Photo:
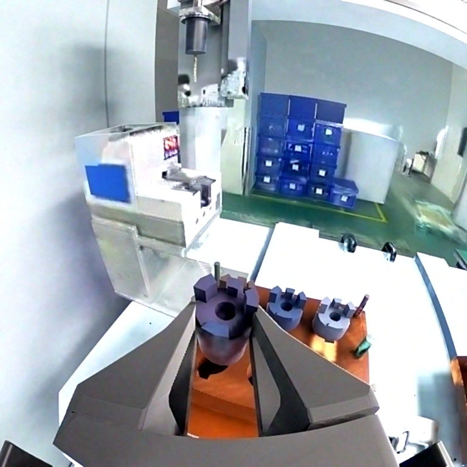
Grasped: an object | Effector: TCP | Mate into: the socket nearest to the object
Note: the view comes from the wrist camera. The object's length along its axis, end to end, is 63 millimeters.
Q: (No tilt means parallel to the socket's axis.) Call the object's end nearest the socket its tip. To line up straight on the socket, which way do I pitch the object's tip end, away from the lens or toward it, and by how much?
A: Toward the lens, 11.5°
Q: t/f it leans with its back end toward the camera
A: true
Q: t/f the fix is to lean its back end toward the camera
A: false
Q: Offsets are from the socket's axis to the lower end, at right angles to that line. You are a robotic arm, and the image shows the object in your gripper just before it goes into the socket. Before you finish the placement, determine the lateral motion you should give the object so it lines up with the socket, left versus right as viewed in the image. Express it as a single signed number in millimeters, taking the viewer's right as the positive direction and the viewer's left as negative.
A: -9 mm
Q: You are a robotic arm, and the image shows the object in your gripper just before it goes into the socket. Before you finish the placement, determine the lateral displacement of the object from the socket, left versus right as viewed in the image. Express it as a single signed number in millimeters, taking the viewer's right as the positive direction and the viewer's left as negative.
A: +9 mm
